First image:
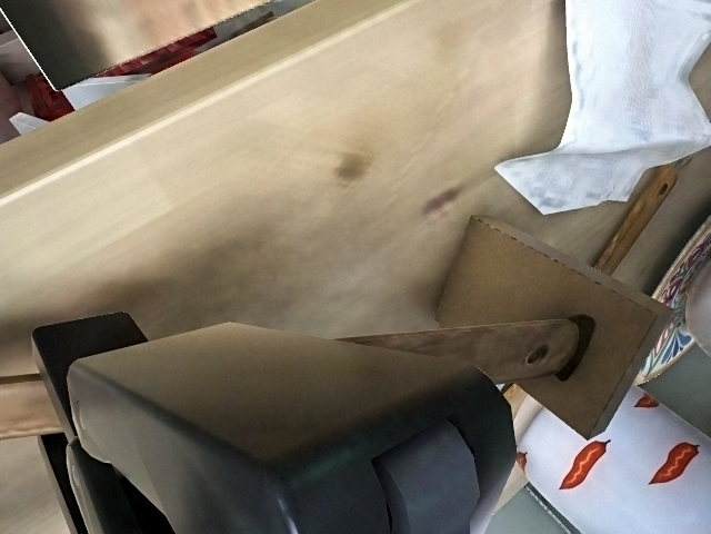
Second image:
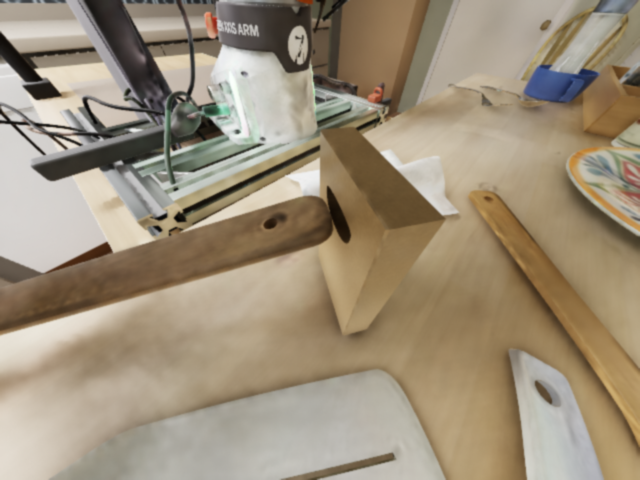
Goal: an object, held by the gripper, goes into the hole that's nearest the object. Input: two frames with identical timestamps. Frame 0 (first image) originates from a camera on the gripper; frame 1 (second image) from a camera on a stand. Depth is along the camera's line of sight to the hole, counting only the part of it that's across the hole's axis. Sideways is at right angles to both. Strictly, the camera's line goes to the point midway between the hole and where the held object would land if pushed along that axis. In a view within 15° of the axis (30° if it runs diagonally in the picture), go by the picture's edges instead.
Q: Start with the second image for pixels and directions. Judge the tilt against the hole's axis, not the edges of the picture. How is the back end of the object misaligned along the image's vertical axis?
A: Tilted down

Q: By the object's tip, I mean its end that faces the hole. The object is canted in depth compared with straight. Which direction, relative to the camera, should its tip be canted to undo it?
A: Away from the camera
